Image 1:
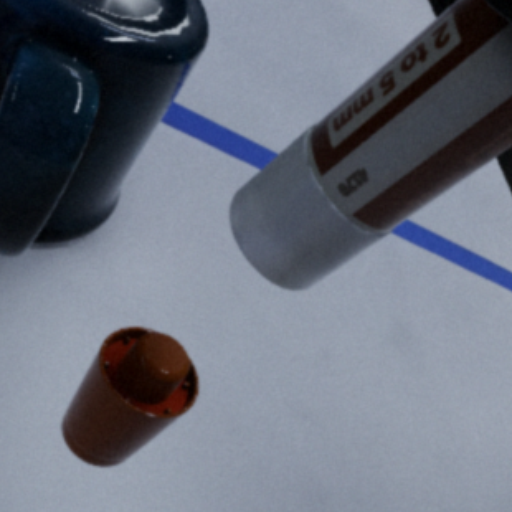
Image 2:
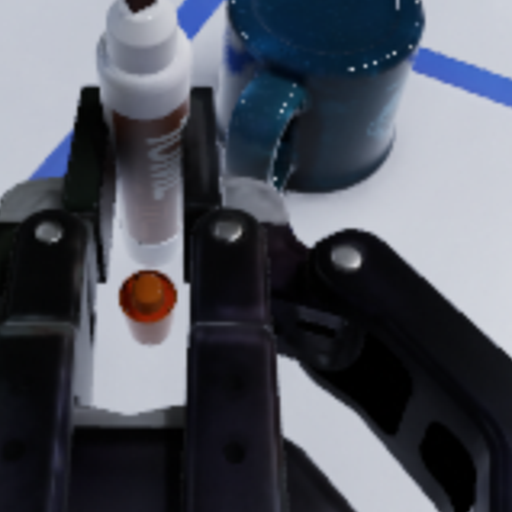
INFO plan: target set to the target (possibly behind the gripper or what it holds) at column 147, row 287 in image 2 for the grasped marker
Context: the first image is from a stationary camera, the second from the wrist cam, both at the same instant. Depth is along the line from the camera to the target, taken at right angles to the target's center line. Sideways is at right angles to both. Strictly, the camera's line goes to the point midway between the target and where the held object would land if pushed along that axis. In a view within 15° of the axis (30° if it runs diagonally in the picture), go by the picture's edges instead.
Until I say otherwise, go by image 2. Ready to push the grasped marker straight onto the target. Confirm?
Not yet. Tilt the grasped marker's upper end 9.9° farther from the camera, pivoting on its lower end. Shift the grasped marker 2.9 mm left and 0.5 mm farther from the camera. Then push it straight on.
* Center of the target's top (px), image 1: [165, 353]
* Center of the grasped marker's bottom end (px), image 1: [276, 238]
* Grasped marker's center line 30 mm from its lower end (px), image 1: [428, 119]
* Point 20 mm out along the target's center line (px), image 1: [225, 282]
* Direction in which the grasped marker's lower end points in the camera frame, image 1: [-0.68, 0.41, 0.61]
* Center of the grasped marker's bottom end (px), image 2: [153, 236]
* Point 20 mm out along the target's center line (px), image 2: [144, 255]
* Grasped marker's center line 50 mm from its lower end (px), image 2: [149, 155]
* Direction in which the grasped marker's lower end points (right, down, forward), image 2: [0.01, 0.52, 0.86]
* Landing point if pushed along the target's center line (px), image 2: [156, 288]
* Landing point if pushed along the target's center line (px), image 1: [179, 351]
